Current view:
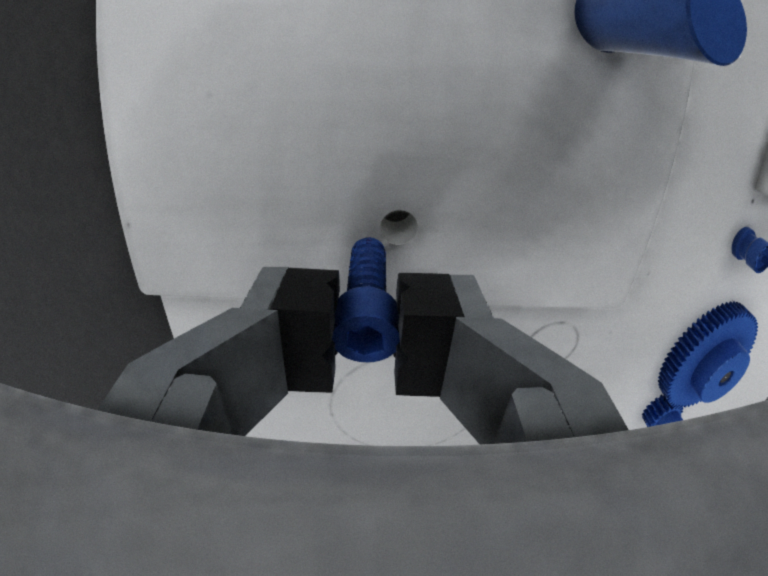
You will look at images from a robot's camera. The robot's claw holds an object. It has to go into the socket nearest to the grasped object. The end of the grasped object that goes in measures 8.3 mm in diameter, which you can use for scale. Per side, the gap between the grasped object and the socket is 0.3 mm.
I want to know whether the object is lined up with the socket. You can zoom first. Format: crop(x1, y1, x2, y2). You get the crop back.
crop(290, 130, 480, 320)
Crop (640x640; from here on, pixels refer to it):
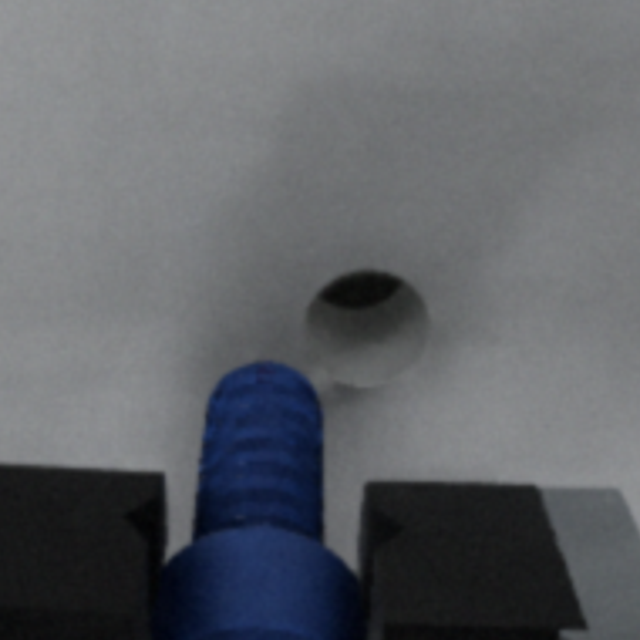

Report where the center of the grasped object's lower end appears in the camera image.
(265, 410)

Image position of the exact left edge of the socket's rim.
(304, 335)

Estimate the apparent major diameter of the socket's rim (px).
124 px

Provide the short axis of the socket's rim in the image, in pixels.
112 px

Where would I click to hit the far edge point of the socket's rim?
(370, 385)

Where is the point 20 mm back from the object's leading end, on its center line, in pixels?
(259, 602)

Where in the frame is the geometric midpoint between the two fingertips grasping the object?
(261, 566)

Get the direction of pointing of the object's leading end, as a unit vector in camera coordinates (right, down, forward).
[-0.01, -0.64, 0.77]

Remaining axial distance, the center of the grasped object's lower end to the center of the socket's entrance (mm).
3.5 mm

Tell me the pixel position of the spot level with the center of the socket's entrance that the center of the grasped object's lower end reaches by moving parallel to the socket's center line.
(265, 388)

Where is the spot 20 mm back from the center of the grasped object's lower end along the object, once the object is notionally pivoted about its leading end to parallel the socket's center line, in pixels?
(265, 573)

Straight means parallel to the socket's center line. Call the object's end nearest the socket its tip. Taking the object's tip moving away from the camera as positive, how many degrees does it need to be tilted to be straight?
6.1°

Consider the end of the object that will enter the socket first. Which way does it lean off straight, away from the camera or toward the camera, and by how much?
Toward the camera, 6.1°

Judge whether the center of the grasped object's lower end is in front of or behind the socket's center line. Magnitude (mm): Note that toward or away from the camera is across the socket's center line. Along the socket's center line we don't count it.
Behind, 4.0 mm

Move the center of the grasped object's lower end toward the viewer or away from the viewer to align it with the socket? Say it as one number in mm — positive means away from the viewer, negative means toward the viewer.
-4.0

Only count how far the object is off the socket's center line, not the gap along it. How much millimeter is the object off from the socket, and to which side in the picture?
7.7 mm to the left

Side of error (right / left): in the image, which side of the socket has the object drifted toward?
Left
